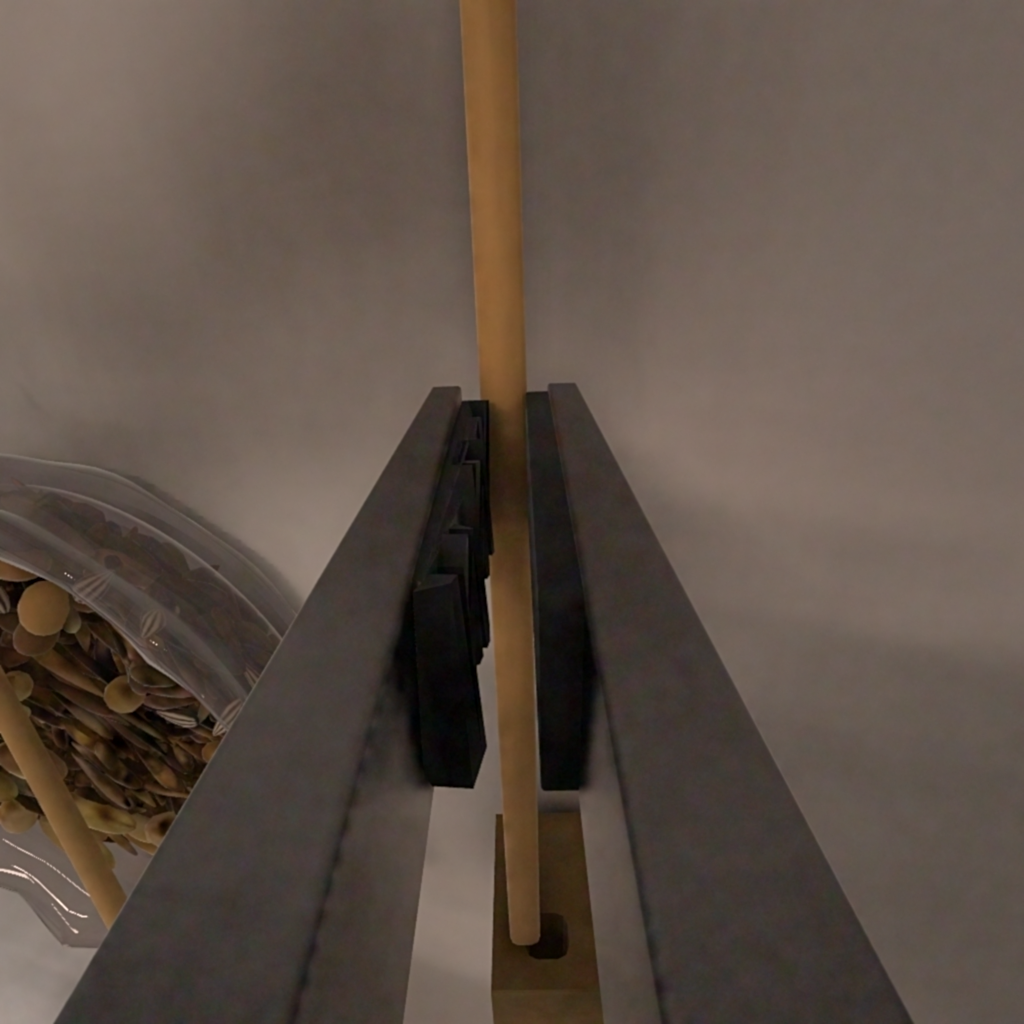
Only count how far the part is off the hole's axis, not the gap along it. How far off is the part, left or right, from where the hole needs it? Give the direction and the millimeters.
5.1 mm left
